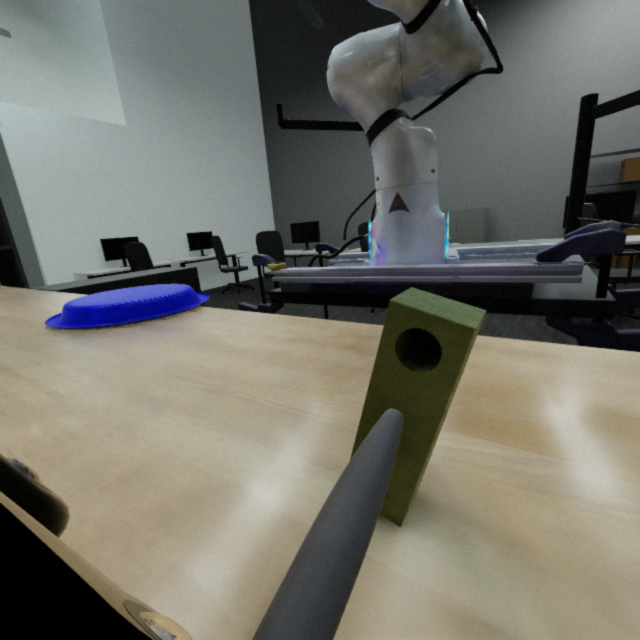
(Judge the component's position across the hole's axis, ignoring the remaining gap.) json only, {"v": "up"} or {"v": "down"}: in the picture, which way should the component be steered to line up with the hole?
{"v": "up"}
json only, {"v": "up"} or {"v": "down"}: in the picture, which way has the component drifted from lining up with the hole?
{"v": "down"}
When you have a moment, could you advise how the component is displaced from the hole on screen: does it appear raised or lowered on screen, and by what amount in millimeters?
Lowered, 7 mm
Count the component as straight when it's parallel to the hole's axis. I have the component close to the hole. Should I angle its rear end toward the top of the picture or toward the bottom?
Top
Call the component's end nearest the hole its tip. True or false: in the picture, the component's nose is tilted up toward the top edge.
True
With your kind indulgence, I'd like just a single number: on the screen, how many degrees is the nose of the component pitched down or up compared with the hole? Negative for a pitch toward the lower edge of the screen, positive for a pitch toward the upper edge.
+18°
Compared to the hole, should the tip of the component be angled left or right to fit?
Right.
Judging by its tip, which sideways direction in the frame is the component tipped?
Left
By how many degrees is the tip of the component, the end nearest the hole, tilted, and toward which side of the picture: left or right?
3° to the left
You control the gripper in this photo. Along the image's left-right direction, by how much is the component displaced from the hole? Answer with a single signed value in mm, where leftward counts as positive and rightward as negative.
-2 mm
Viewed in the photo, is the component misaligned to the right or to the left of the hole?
Right
